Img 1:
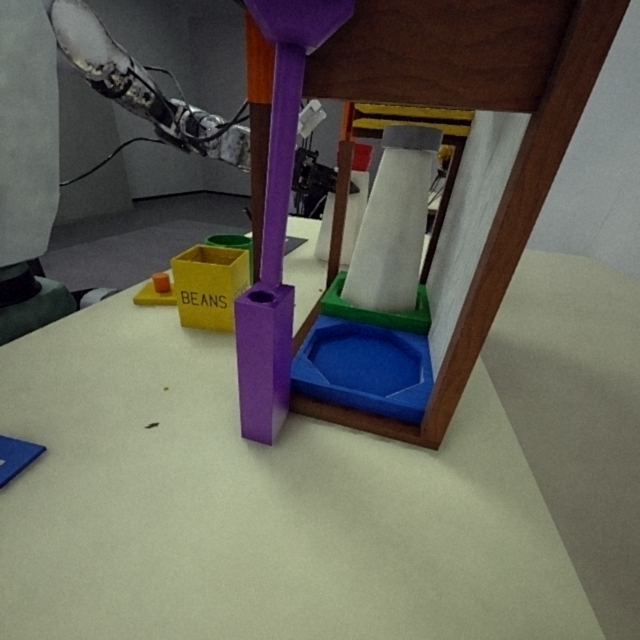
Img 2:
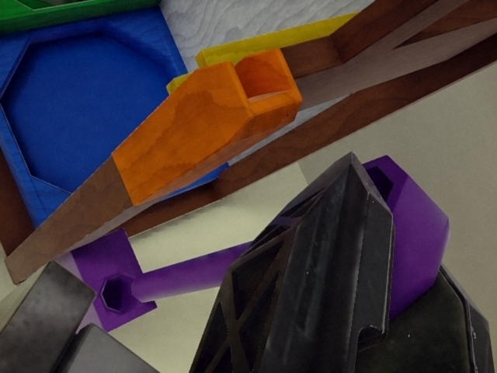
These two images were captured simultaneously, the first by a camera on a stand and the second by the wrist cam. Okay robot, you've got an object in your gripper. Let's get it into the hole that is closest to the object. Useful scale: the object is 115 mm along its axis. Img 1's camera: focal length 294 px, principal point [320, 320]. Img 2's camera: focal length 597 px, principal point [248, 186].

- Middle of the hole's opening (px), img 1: [262, 296]
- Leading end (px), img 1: [270, 284]
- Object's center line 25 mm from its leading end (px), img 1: [274, 230]
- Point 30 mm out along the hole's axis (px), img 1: [262, 232]
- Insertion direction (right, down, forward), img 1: [-0.09, 0.87, 0.48]
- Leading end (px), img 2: [141, 288]
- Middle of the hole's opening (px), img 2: [120, 293]
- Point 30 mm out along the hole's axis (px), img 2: [151, 283]
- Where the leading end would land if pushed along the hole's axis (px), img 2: [133, 290]
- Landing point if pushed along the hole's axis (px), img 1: [270, 299]
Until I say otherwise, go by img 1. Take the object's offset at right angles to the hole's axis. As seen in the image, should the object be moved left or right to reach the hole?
Left
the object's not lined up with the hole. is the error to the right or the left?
to the right
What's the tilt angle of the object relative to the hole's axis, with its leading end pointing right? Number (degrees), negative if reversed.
-4
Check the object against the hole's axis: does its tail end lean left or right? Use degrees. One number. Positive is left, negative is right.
-4
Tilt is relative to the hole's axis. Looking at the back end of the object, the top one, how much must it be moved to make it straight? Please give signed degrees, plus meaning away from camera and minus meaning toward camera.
+4°
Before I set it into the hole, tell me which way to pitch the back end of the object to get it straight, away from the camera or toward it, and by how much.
Away from the camera by 4°
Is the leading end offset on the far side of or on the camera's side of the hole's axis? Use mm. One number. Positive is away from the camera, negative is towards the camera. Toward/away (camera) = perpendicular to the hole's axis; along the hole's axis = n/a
-2.9
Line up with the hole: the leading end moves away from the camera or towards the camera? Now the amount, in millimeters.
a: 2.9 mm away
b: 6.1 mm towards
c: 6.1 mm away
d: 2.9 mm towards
a
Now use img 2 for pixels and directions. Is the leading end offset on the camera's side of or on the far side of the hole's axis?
Far side
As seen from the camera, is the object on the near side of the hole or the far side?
far
